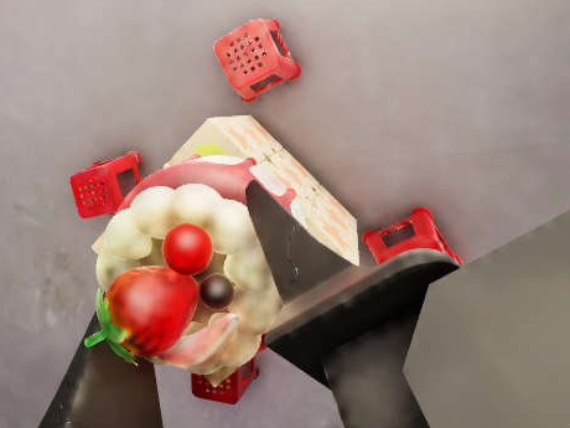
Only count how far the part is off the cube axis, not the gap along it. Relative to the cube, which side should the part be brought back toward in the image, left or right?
Left

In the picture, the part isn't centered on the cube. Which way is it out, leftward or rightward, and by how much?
Rightward, 12.6 mm

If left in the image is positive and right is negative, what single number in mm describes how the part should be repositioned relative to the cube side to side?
+12.6 mm

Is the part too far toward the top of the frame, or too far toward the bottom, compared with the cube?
Too far toward the top

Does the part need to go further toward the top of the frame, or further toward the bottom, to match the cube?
Further toward the bottom

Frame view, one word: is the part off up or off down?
up
